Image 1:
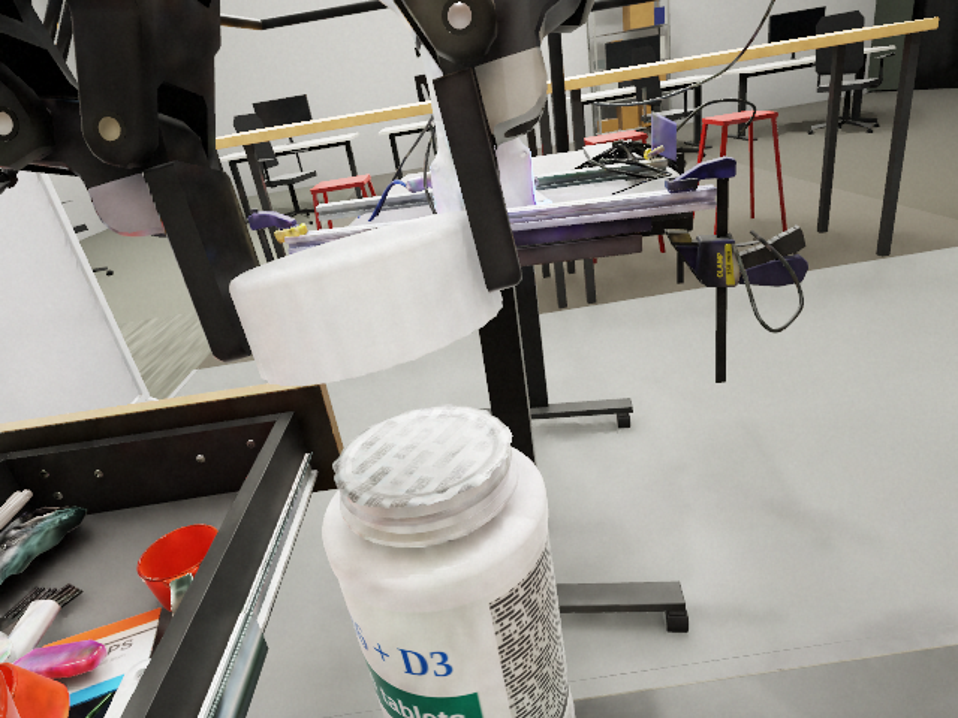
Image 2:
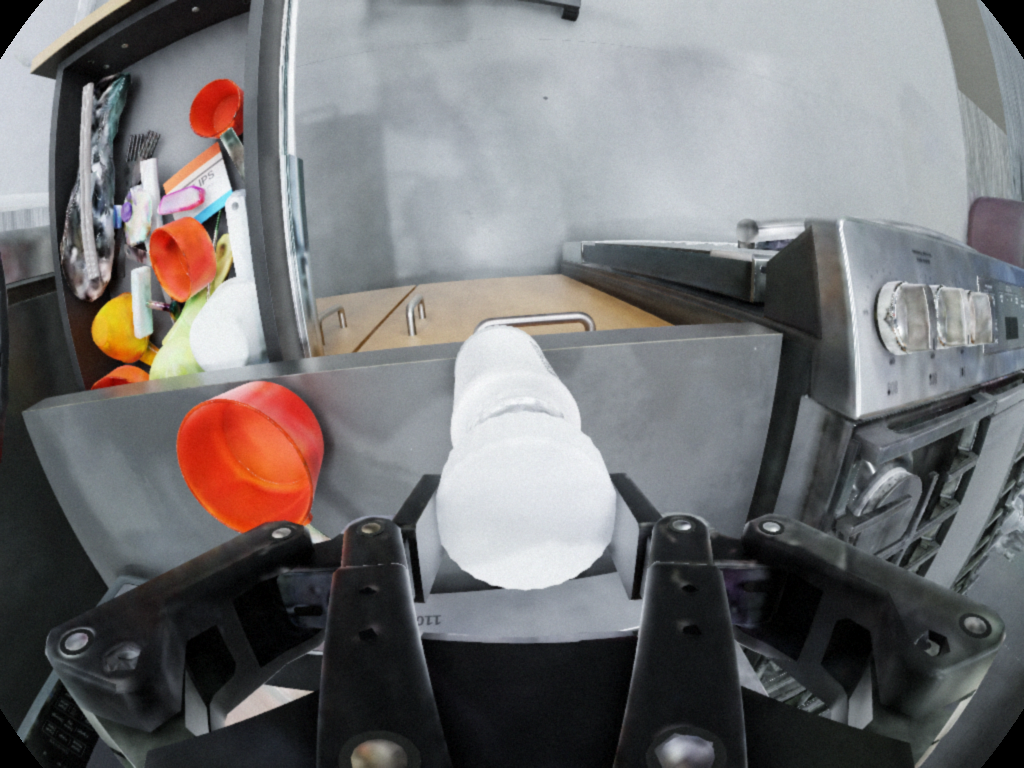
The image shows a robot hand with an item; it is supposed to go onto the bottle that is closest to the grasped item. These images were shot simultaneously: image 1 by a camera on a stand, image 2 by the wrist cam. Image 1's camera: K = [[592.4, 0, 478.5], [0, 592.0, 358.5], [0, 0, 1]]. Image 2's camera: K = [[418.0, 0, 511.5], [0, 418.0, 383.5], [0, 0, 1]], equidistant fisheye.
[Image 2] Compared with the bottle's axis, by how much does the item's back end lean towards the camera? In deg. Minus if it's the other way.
7
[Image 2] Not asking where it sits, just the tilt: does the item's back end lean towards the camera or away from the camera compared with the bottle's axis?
towards
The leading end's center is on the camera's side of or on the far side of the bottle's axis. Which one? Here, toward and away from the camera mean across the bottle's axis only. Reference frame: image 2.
camera's side
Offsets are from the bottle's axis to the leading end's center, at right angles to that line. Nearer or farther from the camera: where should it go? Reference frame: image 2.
farther
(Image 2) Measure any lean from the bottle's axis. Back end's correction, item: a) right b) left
a
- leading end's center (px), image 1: (384, 333)
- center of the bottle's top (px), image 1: (421, 447)
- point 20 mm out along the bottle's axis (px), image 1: (403, 369)
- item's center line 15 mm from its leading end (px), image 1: (361, 264)
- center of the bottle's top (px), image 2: (521, 450)
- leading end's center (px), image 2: (524, 489)
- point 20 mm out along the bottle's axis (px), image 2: (529, 479)
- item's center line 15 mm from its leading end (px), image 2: (526, 515)
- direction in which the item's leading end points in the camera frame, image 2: [0.00, -0.25, 0.97]
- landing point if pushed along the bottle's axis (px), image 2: (514, 446)
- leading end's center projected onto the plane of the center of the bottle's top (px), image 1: (410, 445)
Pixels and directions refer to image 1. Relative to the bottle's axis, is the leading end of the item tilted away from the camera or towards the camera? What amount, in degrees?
towards, 7 degrees
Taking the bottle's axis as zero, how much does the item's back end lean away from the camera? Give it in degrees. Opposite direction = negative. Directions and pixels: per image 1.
7
